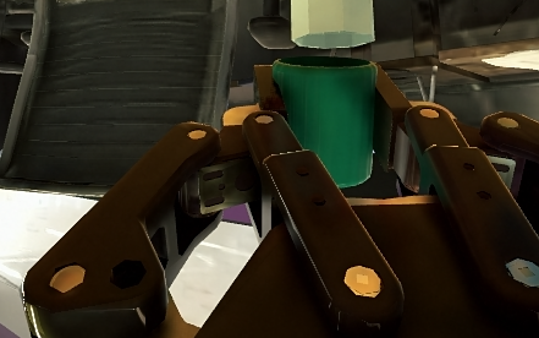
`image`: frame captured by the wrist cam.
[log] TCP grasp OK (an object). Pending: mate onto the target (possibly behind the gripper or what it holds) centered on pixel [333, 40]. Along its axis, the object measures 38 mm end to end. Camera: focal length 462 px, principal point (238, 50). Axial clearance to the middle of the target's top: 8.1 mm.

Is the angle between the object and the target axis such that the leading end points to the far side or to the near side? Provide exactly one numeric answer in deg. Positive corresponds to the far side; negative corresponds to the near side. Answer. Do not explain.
-16
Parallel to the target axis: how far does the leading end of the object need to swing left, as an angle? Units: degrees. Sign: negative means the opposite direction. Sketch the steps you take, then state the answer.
Leading end at (323, 61)
30 mm back along its center line: (322, 148)
If it were straight, that would be at (327, 152)
The difference has a component of 5.4 px left
At about 3.04 px/mm, that's 5.4 / 3.04 = 1.8 mm
Its back end leans asin(1.8 / 30) = 3° that way, so its leading end points right
So: 3
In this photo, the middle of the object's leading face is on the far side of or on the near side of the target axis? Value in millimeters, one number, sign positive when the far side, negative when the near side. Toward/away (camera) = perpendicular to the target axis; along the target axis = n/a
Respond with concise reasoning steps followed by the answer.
Leading end at (323, 61), target at (333, 40)
Gap along the axis ≈ 8.1 mm
Pushed straight on, it lands at (322, 37)
Its miss has a component of 3.7 px to the near side
Scale that way ≈ 0.61 px/mm
Offset = 3.7 / 0.61 = 6.1 mm
So: -6.1
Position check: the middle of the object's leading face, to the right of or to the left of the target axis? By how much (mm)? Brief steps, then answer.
Leading end at (323, 61), target at (333, 40)
Gap along the axis ≈ 8.1 mm
Pushed straight on, it lands at (322, 37)
Its miss has a component of 10.1 px left
Scale that way ≈ 2.94 px/mm
Offset = 10.1 / 2.94 = 3.4 mm
So: 3.4 mm left
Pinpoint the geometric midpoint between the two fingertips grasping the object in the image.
(313, 88)
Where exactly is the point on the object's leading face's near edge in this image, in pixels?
(322, 67)
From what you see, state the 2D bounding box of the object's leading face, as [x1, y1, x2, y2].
[272, 55, 377, 67]
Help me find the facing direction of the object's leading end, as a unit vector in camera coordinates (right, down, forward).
[0.00, -1.00, -0.10]
